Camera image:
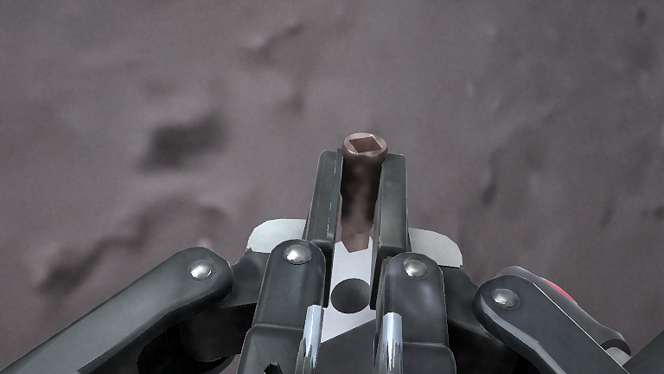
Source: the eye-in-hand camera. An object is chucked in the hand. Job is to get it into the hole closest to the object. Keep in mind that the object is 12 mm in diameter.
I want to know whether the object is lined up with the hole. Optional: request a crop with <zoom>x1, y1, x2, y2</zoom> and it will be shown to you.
<zoom>200, 90, 470, 360</zoom>
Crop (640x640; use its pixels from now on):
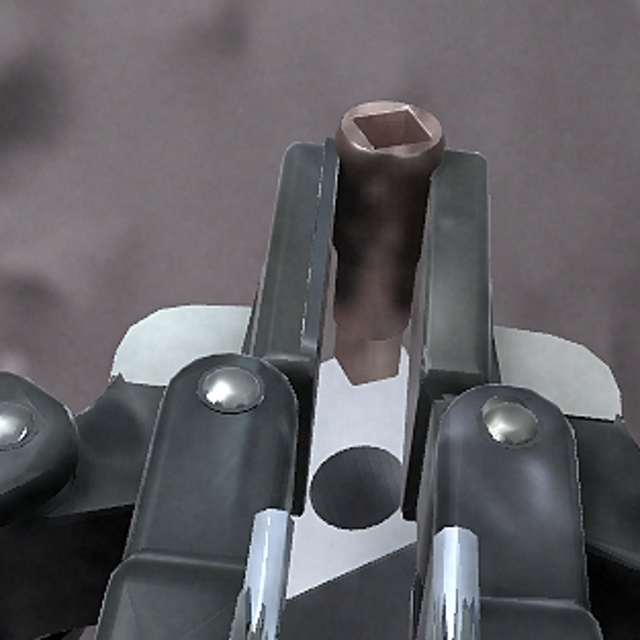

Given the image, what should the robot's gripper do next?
Tilt the object's tail end 17° to the left and 7° toward the viewer, pivoting on its leading end. Move the object 5.2 mm to the left and 1.2 mm toward the viewer. Then push it straight in.

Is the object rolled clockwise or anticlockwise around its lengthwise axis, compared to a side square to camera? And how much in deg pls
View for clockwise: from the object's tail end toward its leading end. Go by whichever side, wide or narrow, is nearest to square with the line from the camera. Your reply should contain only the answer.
Anticlockwise, 27°
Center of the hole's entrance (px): [358, 487]
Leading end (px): [365, 366]
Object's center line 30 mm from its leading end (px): [388, 158]
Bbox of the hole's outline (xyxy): [309, 445, 407, 530]
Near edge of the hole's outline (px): [370, 527]
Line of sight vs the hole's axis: 36°
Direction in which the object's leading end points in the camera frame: [-0.06, 0.81, 0.58]
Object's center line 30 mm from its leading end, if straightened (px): [316, 191]
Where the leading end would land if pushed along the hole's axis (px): [394, 468]
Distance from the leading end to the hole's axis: 5.4 mm
